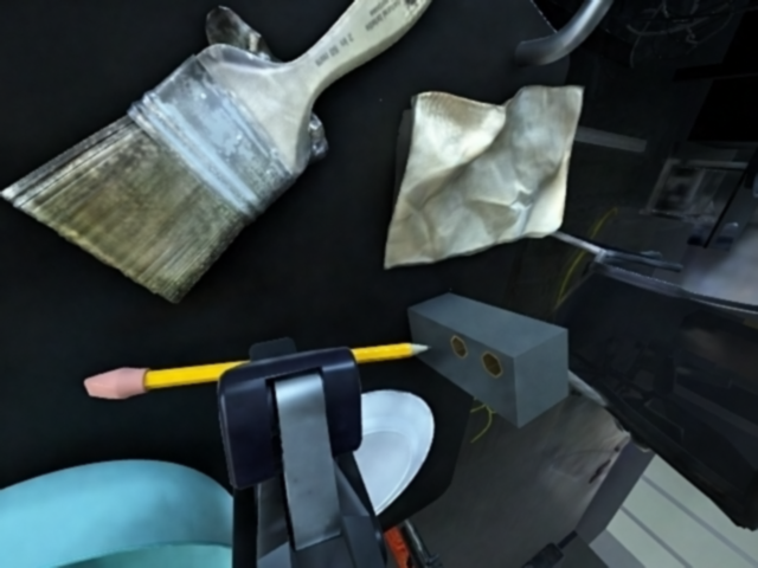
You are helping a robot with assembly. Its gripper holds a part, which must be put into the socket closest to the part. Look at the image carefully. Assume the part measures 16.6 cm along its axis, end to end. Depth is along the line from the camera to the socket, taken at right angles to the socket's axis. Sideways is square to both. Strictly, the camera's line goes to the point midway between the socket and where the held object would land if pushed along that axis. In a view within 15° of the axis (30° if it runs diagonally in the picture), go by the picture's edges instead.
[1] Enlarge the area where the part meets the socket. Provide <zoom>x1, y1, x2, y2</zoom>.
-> <zoom>390, 280, 510, 400</zoom>
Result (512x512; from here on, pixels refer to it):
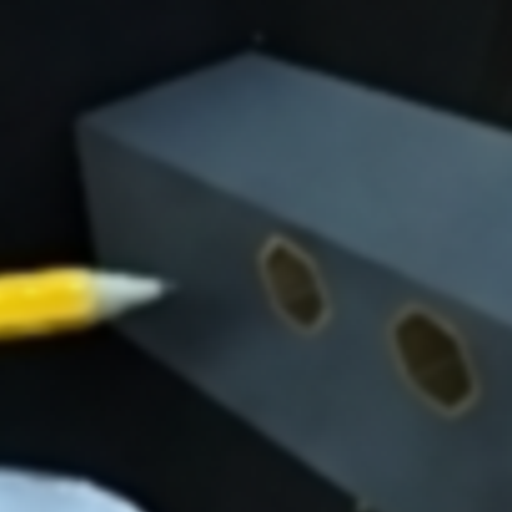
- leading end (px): [176, 286]
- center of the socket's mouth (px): [293, 285]
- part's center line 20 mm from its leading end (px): [40, 302]
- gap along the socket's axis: 17.8 mm
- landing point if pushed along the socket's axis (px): [276, 241]
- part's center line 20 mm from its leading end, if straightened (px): [54, 341]

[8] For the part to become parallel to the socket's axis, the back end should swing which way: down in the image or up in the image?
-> down

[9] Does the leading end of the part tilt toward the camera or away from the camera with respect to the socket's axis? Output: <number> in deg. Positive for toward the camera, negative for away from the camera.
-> 2
